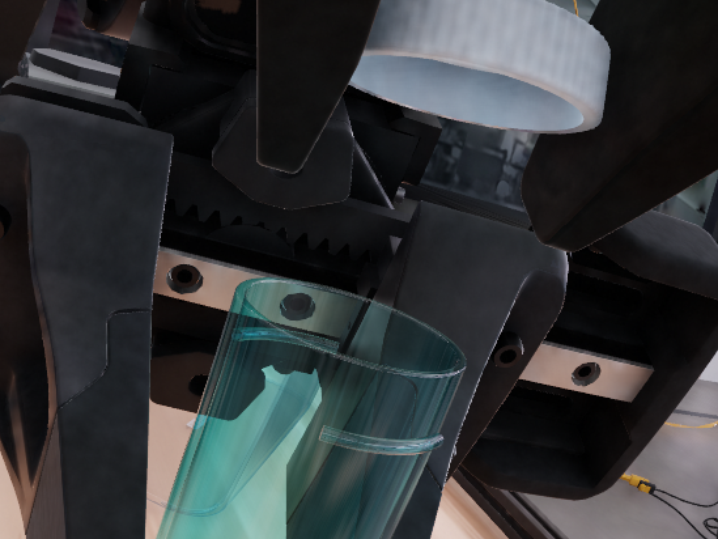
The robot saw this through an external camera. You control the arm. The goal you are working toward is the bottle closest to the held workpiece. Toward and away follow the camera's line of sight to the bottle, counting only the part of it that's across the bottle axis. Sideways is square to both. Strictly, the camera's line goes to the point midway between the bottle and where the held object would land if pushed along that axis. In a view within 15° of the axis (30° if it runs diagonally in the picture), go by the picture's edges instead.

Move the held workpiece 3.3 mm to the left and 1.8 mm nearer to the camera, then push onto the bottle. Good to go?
Not yet. Swing the held workpiece's back end 4° to the right and 9° nearer to the camera, pivoting on its leading end. Then make that move, and push it straight on.
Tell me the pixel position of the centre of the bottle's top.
(353, 320)
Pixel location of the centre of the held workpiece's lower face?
(461, 95)
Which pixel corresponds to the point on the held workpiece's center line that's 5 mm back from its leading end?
(470, 43)
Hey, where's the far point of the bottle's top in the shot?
(364, 296)
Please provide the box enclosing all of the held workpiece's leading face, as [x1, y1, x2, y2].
[322, 48, 601, 135]
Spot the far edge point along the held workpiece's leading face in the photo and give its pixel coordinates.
(453, 120)
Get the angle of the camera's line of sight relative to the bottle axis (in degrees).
76
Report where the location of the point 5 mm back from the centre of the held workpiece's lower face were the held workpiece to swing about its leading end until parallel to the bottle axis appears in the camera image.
(475, 42)
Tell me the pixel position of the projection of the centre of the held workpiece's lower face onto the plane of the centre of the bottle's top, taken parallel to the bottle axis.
(387, 327)
